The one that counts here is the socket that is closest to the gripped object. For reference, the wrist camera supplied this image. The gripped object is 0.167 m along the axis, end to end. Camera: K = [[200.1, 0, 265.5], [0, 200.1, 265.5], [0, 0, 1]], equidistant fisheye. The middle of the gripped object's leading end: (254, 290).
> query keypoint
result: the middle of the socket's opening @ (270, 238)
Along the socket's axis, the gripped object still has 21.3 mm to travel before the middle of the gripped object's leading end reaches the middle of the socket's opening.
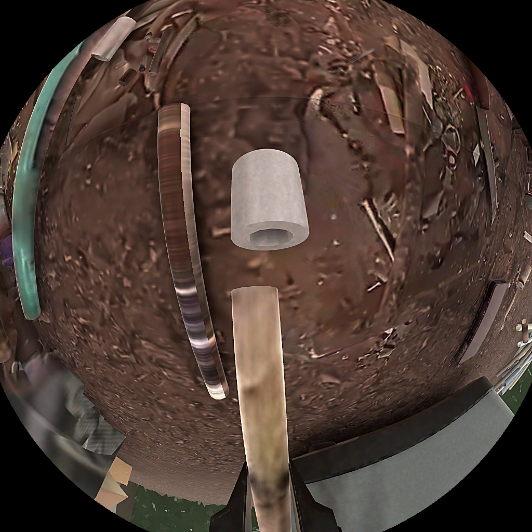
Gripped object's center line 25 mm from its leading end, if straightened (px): (258, 352)

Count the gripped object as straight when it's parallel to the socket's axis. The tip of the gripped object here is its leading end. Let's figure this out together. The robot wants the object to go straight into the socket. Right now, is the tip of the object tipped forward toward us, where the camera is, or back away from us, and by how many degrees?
Back away from us, 2 degrees.

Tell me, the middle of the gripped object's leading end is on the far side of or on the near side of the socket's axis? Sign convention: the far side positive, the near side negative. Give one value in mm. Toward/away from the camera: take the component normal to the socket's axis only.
1
